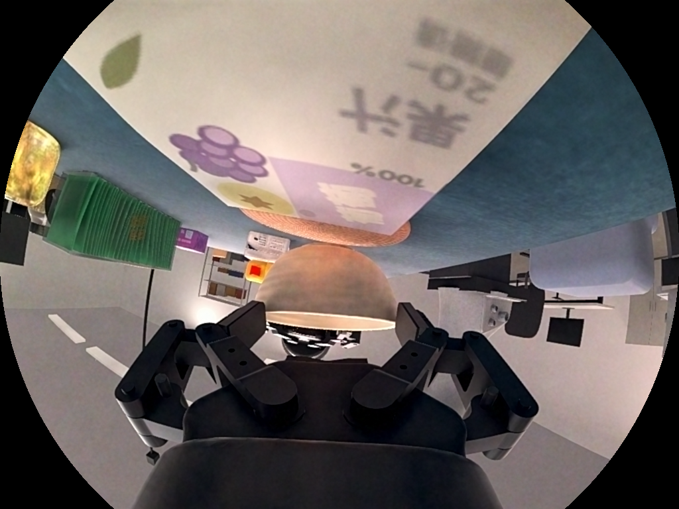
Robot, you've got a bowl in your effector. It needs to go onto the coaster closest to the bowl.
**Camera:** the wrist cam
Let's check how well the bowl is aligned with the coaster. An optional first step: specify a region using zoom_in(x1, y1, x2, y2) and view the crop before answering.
zoom_in(150, 120, 510, 480)
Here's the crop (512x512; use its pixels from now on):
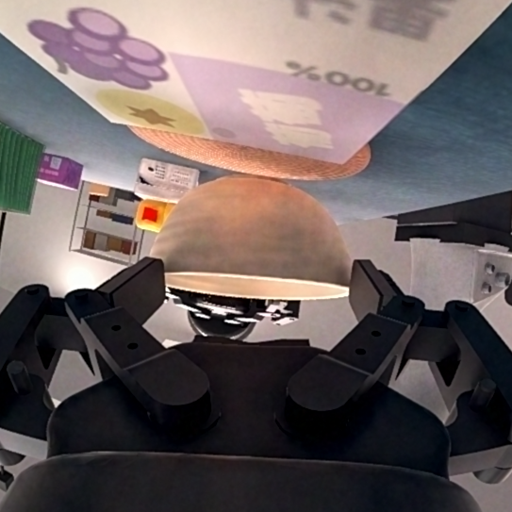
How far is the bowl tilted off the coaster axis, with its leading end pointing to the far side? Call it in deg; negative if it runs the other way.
15.1
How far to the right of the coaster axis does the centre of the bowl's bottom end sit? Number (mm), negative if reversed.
12.8
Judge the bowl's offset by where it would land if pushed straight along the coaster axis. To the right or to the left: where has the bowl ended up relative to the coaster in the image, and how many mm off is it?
To the right, 12.8 mm
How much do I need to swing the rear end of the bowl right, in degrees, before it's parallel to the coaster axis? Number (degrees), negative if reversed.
-4.7
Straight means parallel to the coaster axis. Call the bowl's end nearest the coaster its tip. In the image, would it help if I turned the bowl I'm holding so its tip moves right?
Yes
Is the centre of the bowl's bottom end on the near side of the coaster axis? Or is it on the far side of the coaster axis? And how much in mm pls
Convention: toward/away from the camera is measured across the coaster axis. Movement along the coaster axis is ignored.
Unclear from this view: somewhere between 6.0 mm to the near side and 4.0 mm to the far side. I'd look again from closer, or from another side.
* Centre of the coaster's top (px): (241, 148)
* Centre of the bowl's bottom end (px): (253, 192)
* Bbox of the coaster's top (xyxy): [119, 92, 367, 180]
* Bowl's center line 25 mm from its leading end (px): (250, 233)
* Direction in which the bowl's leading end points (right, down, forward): [0.07, -0.92, 0.39]
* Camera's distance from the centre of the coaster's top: 20.6 cm
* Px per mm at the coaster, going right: 1.6
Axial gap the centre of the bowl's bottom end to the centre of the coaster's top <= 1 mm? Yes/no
No
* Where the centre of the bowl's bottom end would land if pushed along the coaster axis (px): (261, 151)
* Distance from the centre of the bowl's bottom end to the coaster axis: 13.2 mm
